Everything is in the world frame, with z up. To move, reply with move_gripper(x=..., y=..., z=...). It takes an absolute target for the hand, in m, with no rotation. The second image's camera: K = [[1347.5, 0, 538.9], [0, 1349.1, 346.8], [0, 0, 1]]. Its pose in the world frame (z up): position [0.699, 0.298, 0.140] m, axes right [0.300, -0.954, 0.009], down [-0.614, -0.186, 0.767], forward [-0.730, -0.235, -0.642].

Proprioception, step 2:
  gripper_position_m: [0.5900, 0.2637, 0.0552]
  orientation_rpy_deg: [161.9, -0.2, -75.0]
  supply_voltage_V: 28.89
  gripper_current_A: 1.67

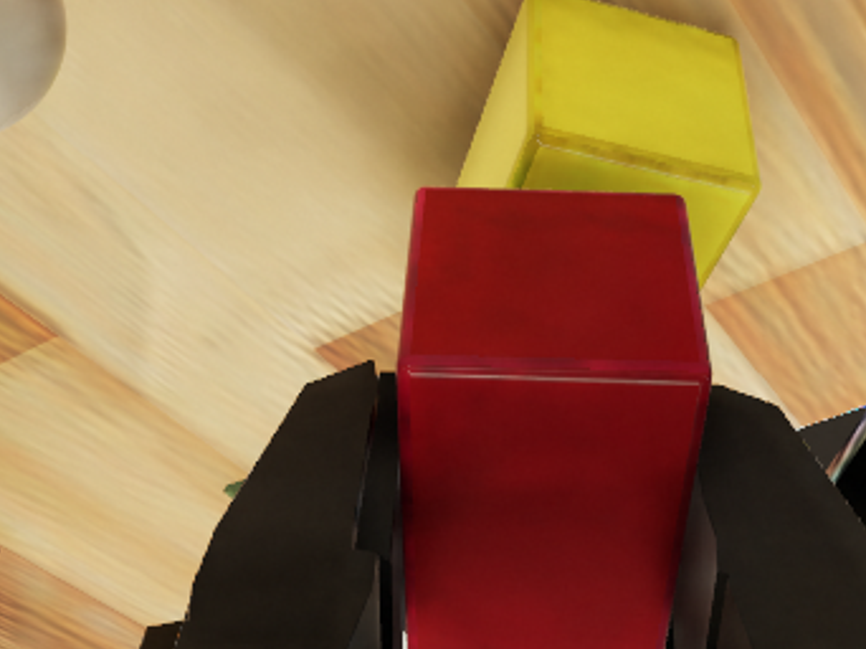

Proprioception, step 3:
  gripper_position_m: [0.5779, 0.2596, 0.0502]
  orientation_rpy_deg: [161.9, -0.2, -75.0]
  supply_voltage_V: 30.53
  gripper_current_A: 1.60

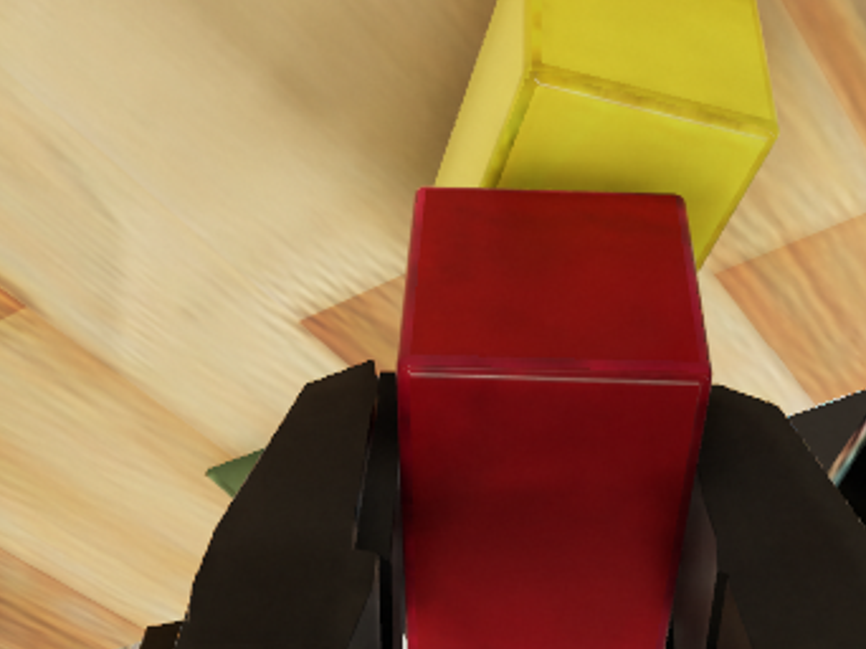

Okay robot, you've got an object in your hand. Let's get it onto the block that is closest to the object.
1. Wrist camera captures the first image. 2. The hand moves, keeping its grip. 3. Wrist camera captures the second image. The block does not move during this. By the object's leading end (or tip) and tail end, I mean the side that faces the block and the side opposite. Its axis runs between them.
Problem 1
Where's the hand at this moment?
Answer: [0.5779, 0.2596, 0.0502]
